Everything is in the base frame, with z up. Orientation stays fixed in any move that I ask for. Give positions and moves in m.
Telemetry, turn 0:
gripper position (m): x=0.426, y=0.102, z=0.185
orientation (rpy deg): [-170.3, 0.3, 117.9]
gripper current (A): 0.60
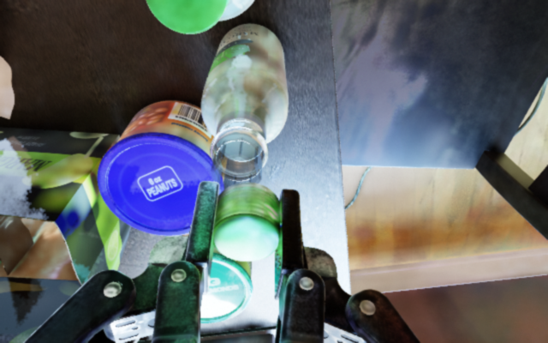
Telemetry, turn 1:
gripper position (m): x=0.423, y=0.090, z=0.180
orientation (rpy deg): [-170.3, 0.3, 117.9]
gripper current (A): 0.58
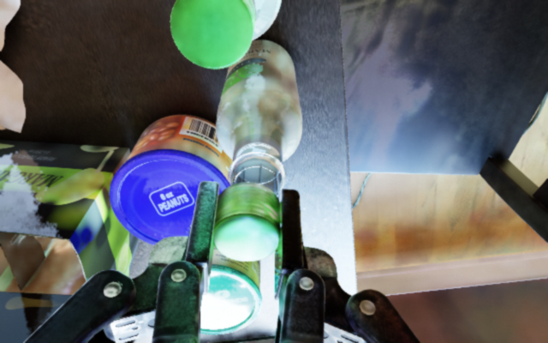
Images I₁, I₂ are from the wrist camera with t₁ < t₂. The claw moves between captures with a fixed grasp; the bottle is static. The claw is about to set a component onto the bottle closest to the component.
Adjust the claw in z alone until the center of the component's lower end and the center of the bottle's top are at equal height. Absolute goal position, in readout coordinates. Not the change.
x=0.423, y=0.090, z=0.177
